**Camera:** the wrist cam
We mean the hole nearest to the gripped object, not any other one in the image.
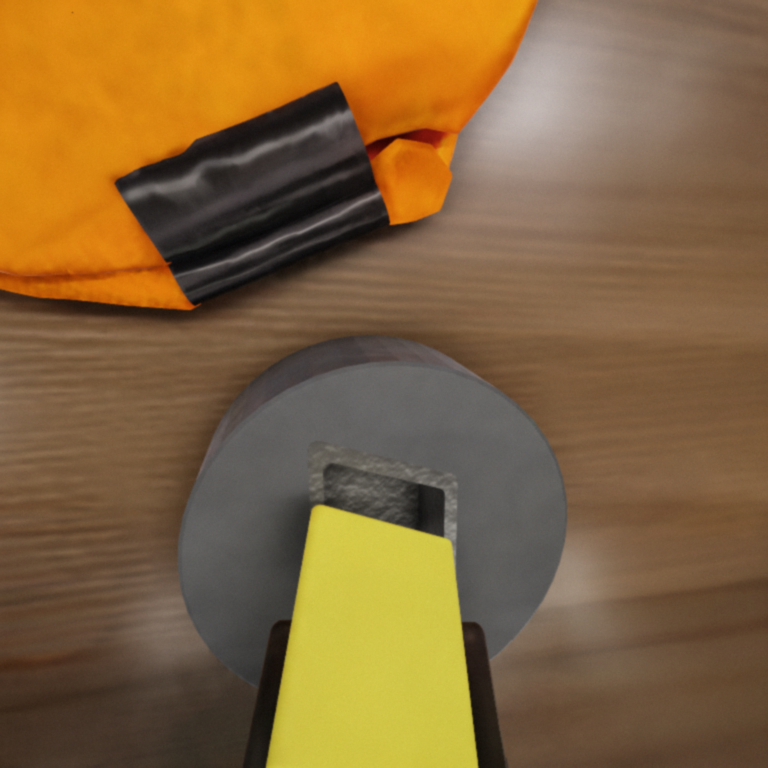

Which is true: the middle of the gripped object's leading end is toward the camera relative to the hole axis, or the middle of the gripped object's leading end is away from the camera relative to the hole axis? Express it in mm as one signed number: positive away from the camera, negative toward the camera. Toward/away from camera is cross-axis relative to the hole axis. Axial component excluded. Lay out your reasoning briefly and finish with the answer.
Leading end at [382, 581], hole at [387, 554]
Gap along the axis ≈ 12.6 mm
Pushed straight in, it lands at [372, 547]
Its miss has a component of 11.8 px toward the camera
Scale that way ≈ 3.59 px/mm
Offset = 11.8 / 3.59 = 3.3 mm
=> -3.3

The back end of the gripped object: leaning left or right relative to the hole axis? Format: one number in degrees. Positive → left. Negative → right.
16

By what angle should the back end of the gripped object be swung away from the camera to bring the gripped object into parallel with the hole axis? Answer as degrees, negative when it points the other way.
-16

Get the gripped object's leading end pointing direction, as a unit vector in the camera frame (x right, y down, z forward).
[0.02, -0.57, 0.82]

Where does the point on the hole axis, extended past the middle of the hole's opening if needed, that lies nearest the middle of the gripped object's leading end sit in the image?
[399, 589]

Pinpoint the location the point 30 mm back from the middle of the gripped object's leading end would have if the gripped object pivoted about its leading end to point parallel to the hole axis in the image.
[419, 709]
